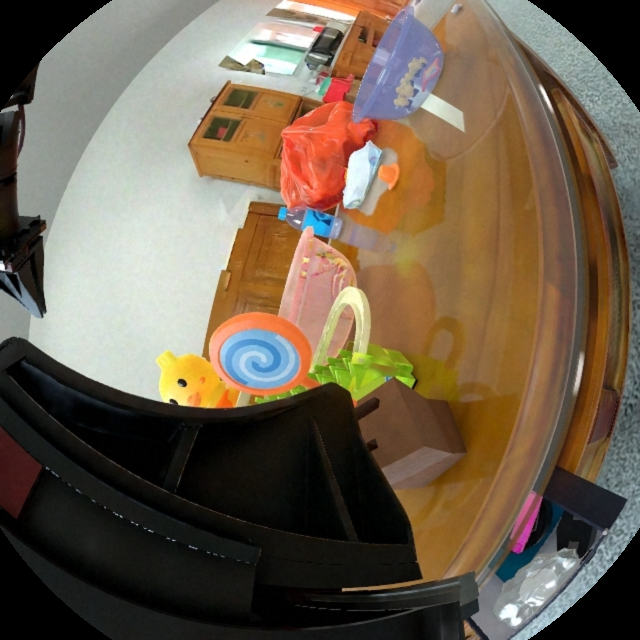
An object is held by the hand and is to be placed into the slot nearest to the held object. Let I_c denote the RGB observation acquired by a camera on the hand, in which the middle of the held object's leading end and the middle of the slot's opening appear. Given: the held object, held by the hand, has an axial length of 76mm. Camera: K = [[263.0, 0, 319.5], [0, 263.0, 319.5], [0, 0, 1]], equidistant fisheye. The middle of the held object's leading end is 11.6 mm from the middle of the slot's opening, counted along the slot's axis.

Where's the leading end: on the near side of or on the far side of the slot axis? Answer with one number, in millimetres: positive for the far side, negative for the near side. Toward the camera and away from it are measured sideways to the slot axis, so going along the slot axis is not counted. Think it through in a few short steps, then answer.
Leading end at [355, 404], slot at [361, 411]
Gap along the axis ≈ 11.6 mm
Pushed straight in, it lands at [368, 410]
Its miss has a component of 5.4 px to the near side
Scale that way ≈ 1.46 px/mm
Offset = 5.4 / 1.46 = 3.7 mm
=> -3.7
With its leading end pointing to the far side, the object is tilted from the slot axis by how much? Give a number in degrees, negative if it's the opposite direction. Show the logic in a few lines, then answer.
If it were straight, the object would be seen about 40° from end-on
It's seen about 51° from end-on
Its tail end leans 51 - 40 = 11° to the far side, so its leading end points to the near side
=> -11
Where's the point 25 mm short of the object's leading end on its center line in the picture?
[316, 386]
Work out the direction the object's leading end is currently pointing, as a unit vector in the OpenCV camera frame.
[0.77, 0.49, 0.40]
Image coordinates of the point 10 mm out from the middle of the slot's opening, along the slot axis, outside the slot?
[350, 406]
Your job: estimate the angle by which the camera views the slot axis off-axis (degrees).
39
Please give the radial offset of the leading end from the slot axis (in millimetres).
4.2
